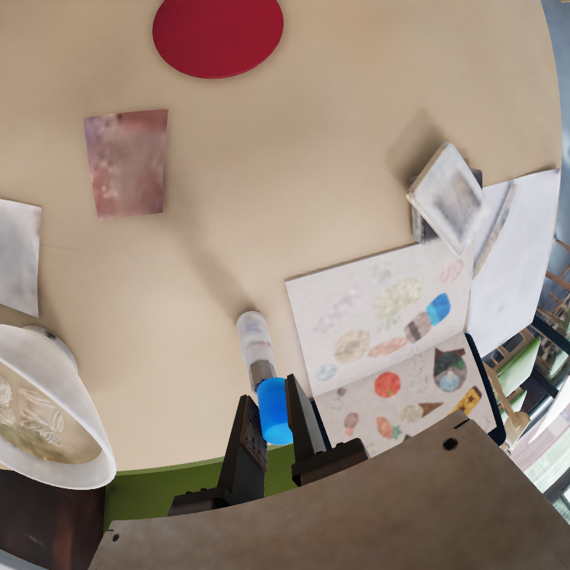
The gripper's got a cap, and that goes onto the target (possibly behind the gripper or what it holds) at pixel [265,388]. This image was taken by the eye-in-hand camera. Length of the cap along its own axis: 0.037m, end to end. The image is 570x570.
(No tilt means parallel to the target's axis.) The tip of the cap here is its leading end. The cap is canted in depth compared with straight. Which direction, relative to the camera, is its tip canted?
Away from the camera
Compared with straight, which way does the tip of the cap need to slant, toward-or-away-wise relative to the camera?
Toward the camera
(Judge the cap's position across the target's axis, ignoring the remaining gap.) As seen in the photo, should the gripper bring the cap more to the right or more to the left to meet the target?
It should bring it more to the left.
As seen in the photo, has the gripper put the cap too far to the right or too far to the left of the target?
It has put it too far to the right.
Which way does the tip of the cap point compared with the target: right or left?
Right
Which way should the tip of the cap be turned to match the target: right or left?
Left
